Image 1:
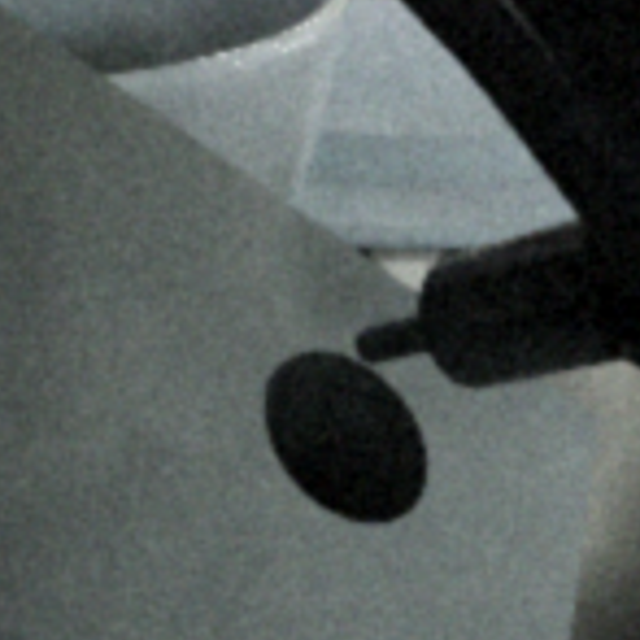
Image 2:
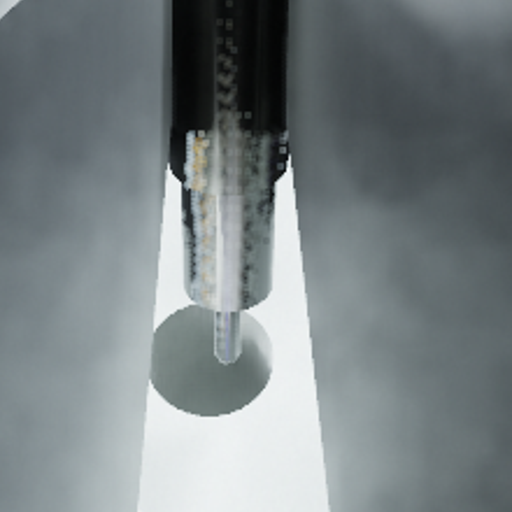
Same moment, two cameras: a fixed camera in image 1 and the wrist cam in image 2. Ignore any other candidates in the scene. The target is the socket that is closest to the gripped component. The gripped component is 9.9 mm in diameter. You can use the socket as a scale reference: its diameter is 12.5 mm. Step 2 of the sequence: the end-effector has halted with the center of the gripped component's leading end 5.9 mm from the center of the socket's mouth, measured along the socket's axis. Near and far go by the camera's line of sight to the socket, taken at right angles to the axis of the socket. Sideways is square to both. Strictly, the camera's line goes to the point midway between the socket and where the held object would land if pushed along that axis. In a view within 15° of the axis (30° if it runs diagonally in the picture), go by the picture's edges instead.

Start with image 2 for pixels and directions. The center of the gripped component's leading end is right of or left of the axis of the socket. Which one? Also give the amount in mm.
right, 2 mm
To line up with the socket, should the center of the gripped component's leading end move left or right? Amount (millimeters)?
left, 2 mm
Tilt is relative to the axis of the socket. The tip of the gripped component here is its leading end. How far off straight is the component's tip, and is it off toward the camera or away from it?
20°, toward the camera
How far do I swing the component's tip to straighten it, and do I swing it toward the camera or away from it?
20°, away from the camera
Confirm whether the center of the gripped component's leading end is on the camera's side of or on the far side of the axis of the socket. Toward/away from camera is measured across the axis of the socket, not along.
camera's side
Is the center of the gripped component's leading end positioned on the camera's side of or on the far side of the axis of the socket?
camera's side
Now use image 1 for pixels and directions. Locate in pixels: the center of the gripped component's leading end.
(361, 348)
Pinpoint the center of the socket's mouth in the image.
(348, 435)
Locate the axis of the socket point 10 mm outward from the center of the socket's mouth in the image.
(443, 358)
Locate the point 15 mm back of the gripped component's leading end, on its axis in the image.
(542, 302)
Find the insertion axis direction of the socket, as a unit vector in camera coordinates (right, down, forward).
[-0.66, 0.49, 0.56]
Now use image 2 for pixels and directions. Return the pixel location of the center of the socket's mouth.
(209, 357)
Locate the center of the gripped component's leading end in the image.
(227, 360)
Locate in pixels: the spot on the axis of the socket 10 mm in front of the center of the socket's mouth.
(208, 306)
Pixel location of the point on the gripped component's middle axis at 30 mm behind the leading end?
(230, 77)
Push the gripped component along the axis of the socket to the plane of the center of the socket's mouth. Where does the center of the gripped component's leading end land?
(227, 388)
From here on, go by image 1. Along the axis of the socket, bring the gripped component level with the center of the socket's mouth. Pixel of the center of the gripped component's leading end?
(308, 393)
